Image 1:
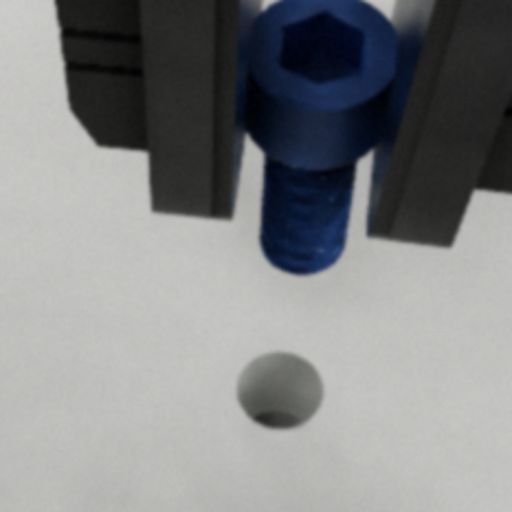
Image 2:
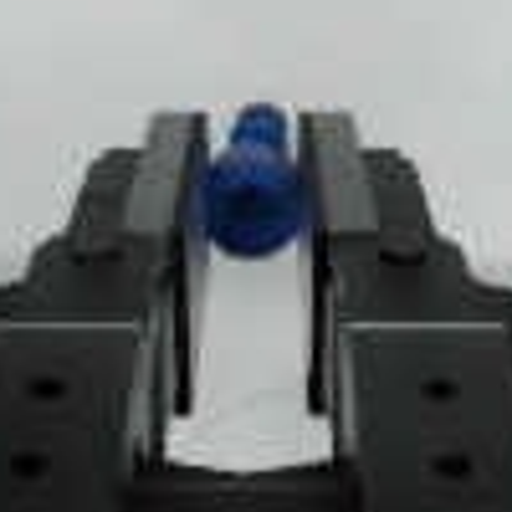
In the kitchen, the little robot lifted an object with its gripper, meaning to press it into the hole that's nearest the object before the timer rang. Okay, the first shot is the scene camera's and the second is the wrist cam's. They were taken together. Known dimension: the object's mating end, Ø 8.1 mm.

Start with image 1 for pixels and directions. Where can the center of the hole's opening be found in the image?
[279, 389]
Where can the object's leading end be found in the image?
[302, 242]
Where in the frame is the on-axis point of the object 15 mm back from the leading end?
[311, 148]
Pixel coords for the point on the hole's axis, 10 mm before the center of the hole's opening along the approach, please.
[282, 343]
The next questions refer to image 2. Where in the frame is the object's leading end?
[259, 138]
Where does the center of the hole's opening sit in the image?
[260, 131]
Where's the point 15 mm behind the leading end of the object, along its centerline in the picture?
[255, 174]
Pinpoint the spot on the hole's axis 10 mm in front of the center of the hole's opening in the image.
[256, 152]
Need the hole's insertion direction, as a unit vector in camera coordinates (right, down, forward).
[0.05, -0.29, 0.95]
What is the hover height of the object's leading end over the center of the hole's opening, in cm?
2.02
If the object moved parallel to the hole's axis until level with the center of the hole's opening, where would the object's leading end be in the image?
[266, 97]
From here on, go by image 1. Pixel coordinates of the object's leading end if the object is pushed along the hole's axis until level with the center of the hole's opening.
[294, 344]
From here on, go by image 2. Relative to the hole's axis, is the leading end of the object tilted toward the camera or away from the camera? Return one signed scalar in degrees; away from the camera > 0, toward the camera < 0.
1
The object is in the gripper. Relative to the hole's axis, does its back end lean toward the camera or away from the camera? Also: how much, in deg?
1° toward
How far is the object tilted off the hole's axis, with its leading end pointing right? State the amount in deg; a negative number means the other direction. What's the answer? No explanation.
-1
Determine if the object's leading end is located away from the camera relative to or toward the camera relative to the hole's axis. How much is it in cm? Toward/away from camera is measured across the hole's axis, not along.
0.57 cm toward
